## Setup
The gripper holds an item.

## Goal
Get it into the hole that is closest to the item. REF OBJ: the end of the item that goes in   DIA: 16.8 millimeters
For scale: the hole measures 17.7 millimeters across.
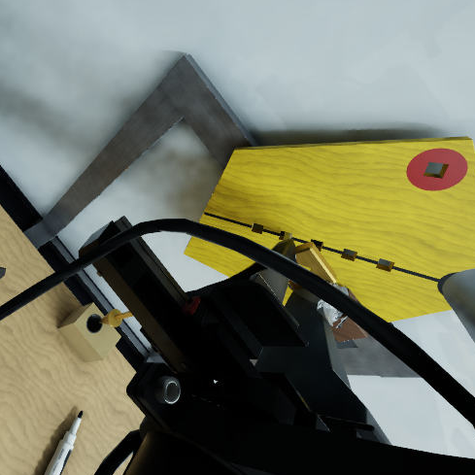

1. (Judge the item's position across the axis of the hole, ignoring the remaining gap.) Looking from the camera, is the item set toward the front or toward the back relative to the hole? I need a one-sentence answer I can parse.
It is set toward the back.
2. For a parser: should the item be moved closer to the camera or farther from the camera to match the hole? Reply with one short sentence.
It should be moved closer to the camera.
